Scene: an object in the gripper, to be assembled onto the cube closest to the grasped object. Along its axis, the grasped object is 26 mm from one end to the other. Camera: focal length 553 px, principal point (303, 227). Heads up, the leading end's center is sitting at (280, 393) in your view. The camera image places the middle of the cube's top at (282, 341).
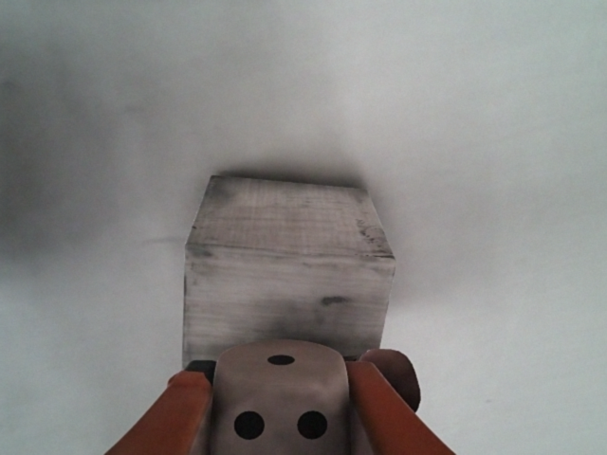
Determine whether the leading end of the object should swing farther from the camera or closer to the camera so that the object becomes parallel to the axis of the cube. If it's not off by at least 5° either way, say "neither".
closer
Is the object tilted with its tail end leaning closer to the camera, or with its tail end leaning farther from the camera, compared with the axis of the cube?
closer
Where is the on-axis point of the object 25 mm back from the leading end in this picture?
(280, 451)
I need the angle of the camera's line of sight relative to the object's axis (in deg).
25°
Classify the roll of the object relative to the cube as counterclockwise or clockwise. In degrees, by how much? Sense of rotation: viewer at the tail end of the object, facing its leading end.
counterclockwise, 5°
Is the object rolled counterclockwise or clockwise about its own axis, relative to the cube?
counterclockwise
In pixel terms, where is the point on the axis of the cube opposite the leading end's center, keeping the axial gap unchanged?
(282, 365)
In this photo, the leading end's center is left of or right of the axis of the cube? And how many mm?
left, 0.5 mm
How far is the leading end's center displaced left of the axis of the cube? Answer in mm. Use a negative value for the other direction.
0.5
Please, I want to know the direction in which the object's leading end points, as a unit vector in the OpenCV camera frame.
[-0.04, -0.14, 0.99]
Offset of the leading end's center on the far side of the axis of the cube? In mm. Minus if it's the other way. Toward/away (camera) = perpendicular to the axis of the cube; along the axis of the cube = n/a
7.8
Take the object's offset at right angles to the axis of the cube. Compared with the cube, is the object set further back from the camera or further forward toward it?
Further back
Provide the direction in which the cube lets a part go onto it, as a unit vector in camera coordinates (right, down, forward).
[-0.04, -0.40, 0.92]
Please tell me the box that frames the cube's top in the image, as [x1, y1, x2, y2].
[179, 242, 398, 424]
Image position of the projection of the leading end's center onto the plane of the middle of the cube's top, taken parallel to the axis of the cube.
(280, 367)
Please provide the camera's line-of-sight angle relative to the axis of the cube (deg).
35°
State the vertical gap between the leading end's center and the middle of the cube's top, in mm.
9.3 mm
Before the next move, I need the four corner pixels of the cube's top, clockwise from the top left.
(183, 242), (398, 260), (366, 424), (179, 412)
